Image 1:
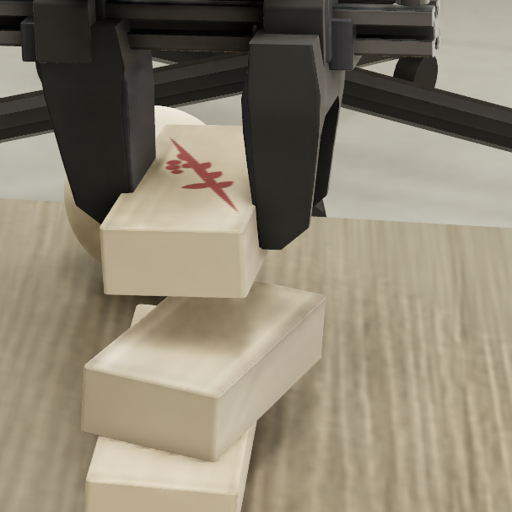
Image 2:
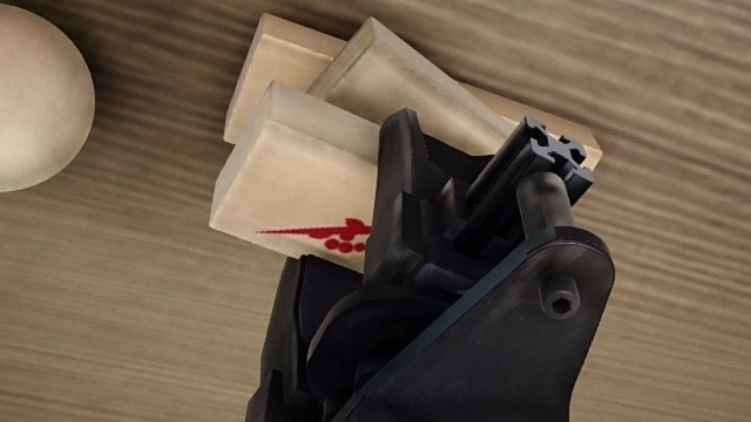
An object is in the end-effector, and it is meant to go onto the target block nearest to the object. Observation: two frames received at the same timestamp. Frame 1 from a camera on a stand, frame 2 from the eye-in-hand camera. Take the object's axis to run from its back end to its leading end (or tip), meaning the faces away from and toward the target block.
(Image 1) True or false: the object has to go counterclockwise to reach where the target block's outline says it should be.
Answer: False.

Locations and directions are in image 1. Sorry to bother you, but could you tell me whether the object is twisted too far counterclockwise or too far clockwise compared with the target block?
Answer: Counterclockwise

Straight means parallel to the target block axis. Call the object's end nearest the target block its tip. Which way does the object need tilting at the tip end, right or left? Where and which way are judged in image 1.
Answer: Left

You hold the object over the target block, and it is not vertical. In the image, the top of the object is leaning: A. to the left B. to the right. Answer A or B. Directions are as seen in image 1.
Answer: A

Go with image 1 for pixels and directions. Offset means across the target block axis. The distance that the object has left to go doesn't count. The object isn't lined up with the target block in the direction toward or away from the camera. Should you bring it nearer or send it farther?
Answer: Nearer

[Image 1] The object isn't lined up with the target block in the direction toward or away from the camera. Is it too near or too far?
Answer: Too far

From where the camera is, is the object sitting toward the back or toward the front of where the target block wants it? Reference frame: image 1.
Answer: back

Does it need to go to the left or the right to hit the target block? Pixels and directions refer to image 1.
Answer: right
